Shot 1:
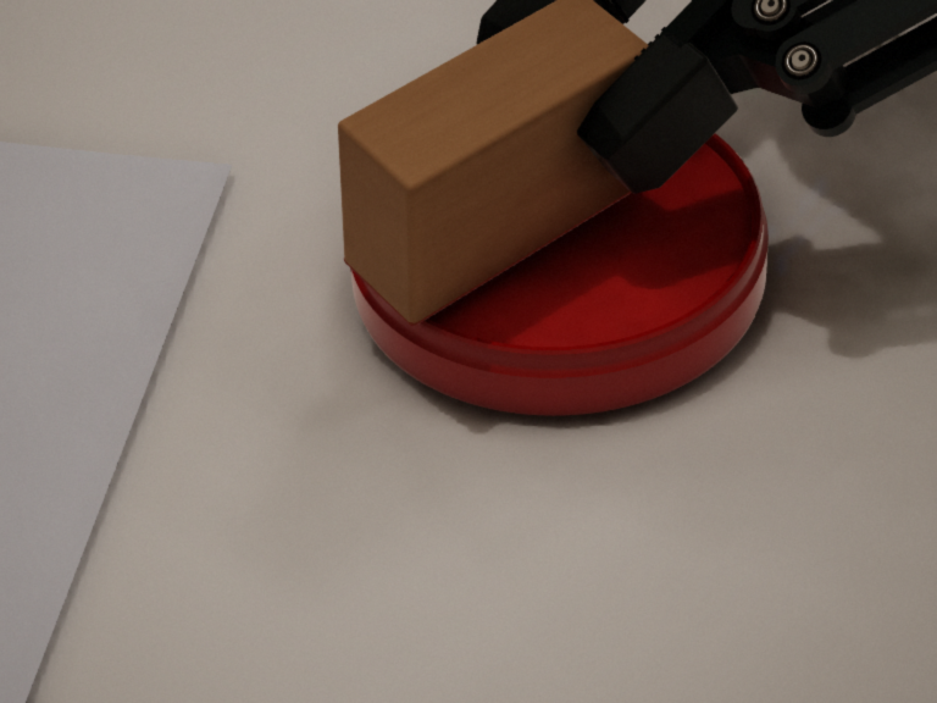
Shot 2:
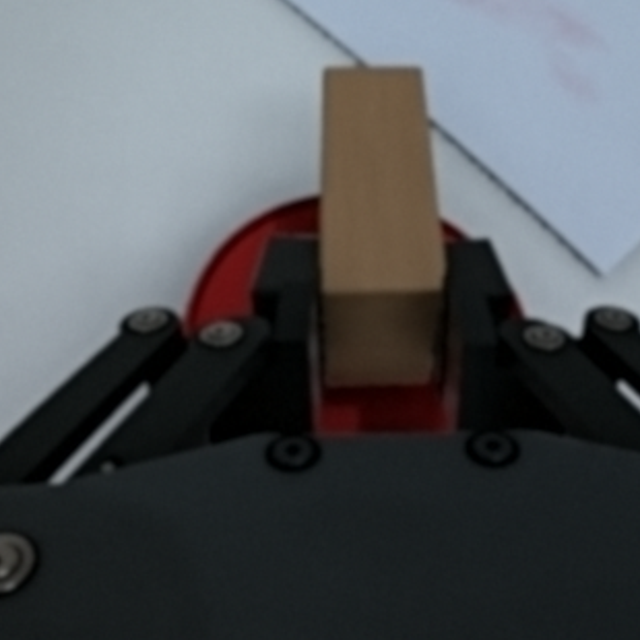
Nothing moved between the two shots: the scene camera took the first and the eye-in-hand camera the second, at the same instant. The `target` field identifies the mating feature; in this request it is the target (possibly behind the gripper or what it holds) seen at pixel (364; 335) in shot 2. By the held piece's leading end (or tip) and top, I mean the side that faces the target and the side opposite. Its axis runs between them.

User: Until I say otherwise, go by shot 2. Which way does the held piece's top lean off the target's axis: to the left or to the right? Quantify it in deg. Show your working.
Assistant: Leading end at (372, 272)
20 mm back along its center line: (376, 202)
If it were straight, that would be at (393, 206)
The difference has a component of 18.3 px to the left
At about 6.36 px/mm, that's 18.3 / 6.36 = 2.9 mm
Its top leans asin(2.9 / 20) = 8° that way, so its leading end points to the right
Final answer: 8° left

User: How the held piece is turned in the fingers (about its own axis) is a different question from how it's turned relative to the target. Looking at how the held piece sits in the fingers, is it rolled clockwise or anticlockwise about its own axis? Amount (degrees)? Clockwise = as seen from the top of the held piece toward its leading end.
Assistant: 1° anticlockwise

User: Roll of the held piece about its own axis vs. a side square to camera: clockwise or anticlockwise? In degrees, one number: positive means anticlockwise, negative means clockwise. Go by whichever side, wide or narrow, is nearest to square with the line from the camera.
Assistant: 4

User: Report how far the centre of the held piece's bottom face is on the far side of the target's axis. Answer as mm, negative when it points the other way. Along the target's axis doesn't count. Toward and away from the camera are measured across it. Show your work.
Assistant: Shot 2: leading end at (372, 272), target at (364, 335)
Shot 1: leading end at (493, 225), target at (556, 212)
Let g be the gap along the axis, d the offset away from shot 2's camera, and s the offset to the right in shot 2
s ≈ -2.0 mm
In shot 2 it looks 11.3 mm out along the axis: 0.47 g + 0.88 d + 0.01 s = 11.3
In shot 1 it looks -1.5 mm out along the axis: 0.77 g - 0.24 d + 0.59 s = -1.5
Solving: g = 3.1 mm, d = 11.2 mm
Final answer: 11.2
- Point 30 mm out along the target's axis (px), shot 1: (551, 53)
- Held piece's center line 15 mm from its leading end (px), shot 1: (495, 155)
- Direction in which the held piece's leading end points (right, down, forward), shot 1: [-0.01, 0.63, 0.78]
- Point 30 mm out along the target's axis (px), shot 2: (396, 240)
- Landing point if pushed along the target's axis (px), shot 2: (370, 281)
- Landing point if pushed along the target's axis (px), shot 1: (494, 240)
